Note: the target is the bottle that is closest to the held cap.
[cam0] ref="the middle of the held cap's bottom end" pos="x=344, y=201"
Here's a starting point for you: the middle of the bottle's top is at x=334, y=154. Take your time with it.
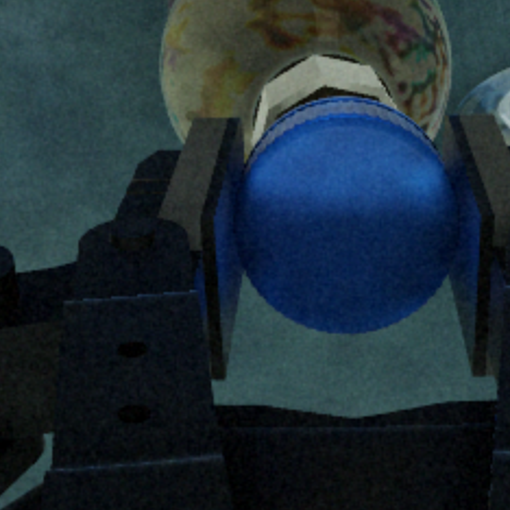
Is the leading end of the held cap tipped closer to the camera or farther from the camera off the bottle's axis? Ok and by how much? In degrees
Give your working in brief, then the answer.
If it were straight, the held cap would be seen about 22° from end-on
It's seen about 11° from end-on
Its rear end leans 22 - 11 = 11° closer to the camera, so its leading end points farther from the camera
=> farther, 11°
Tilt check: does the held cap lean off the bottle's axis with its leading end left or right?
right
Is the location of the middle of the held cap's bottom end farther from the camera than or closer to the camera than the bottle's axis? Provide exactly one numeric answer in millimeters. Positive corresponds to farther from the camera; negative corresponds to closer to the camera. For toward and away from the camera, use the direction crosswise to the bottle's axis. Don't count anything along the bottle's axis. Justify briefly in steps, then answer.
Leading end at x=344, y=201, bottle at x=334, y=154
Gap along the axis ≈ 13.3 mm
Pushed straight on, it lands at x=334, y=171
Its miss has a component of 16.5 px farther from the camera
Scale that way ≈ 6.05 px/mm
Offset = 16.5 / 6.05 = 2.7 mm
=> 2.7
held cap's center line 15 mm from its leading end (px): x=347, y=223
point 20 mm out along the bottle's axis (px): x=350, y=199
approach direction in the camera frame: [-0.13, -0.28, 0.95]
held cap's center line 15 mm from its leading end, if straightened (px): x=357, y=241
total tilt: 11°
